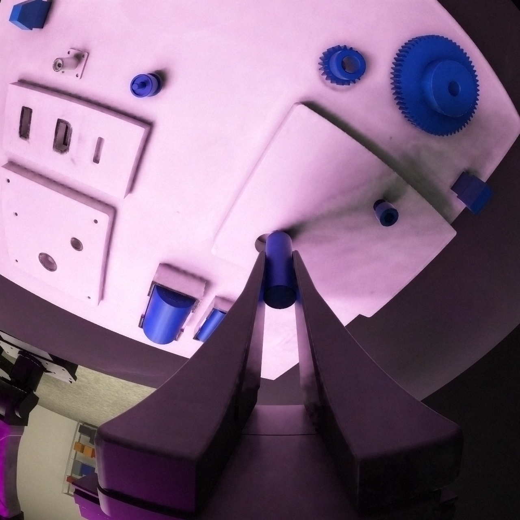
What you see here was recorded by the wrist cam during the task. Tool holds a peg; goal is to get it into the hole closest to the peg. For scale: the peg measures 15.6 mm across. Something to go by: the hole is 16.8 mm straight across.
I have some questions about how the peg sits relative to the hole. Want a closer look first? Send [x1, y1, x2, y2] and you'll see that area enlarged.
[210, 200, 330, 320]
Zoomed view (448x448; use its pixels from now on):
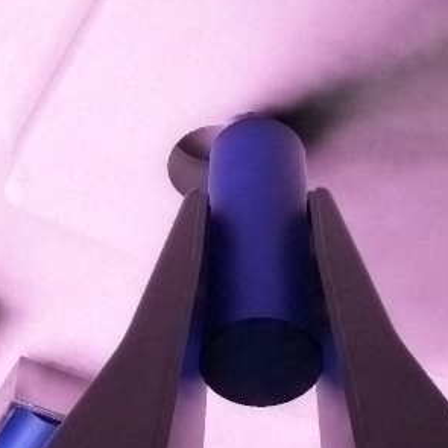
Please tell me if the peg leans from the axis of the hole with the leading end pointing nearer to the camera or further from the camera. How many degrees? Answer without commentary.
3° further
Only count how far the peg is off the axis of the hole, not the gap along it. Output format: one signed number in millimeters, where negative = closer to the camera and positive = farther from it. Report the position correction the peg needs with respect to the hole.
3
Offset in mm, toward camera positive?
3 mm
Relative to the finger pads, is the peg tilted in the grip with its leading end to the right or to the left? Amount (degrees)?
0°
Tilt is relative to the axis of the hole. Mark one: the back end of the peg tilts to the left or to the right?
left
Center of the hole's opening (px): (218, 167)
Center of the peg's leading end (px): (257, 156)
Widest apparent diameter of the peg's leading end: 95 px
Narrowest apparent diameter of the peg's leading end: 80 px
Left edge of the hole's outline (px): (168, 172)
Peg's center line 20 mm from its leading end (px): (259, 228)
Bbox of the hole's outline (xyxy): [168, 125, 268, 206]
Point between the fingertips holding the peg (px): (253, 201)
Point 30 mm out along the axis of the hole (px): (225, 288)
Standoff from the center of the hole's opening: 3 mm
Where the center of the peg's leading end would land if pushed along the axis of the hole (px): (256, 147)
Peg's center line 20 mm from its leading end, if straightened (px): (266, 234)
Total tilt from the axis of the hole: 5°
